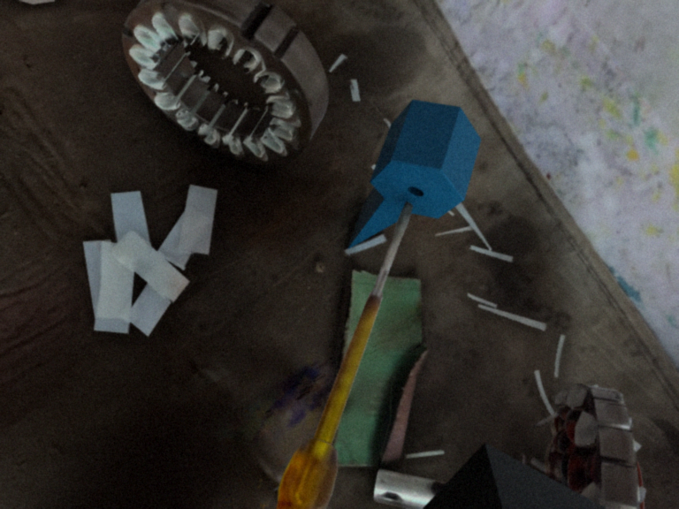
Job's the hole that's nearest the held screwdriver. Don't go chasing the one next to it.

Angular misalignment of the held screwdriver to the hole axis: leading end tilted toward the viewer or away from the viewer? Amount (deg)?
Away, 5 degrees

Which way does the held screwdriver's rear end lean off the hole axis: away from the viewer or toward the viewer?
Toward

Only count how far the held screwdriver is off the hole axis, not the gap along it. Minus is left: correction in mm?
0.9 mm

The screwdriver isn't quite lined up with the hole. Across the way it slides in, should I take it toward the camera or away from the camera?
toward

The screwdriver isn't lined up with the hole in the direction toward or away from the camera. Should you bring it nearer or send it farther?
Nearer

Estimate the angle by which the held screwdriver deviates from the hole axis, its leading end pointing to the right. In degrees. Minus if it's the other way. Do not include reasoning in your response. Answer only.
+2

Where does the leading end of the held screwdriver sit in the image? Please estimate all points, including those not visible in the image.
(409, 203)

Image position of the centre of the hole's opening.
(415, 191)

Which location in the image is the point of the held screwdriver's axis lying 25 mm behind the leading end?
(393, 247)

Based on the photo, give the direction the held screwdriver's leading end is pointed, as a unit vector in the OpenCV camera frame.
[0.34, -0.79, 0.51]

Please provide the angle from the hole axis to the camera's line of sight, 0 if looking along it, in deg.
56 degrees

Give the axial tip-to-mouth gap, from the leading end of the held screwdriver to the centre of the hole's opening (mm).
2.8 mm

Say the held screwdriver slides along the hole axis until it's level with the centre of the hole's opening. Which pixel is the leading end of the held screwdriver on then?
(411, 198)

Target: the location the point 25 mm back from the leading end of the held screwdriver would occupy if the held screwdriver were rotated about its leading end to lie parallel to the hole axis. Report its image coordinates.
(394, 250)
